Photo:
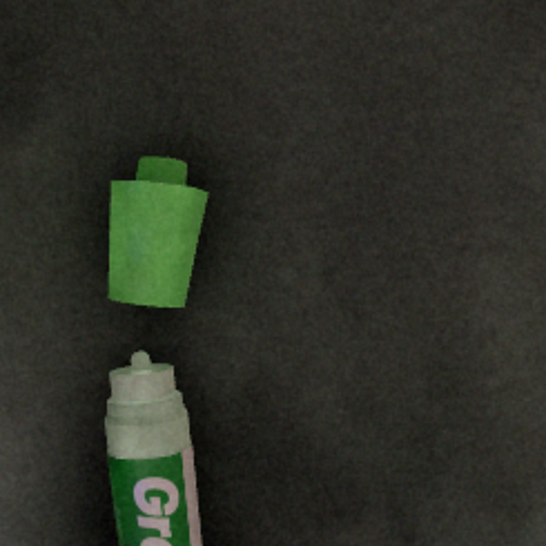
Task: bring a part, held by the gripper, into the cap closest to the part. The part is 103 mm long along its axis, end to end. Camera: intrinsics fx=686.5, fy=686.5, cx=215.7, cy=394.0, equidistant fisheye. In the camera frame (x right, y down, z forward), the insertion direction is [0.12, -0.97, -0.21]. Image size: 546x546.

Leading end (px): (139, 350)
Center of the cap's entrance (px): (146, 301)
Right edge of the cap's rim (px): (181, 305)
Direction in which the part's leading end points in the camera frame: [-0.08, -0.98, -0.19]
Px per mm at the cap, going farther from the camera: 0.5
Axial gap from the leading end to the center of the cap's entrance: 10.0 mm
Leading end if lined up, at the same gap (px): (141, 351)
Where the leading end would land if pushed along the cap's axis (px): (145, 301)
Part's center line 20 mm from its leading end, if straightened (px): (130, 446)

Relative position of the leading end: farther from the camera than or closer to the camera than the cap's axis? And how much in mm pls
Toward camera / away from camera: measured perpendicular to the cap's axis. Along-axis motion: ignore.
Unclear from this view: probably between 11.0 mm closer and 9.0 mm farther. I'd look again from closer, or from another side.

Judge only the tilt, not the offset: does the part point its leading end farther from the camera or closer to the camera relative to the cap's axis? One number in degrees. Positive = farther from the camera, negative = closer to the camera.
2
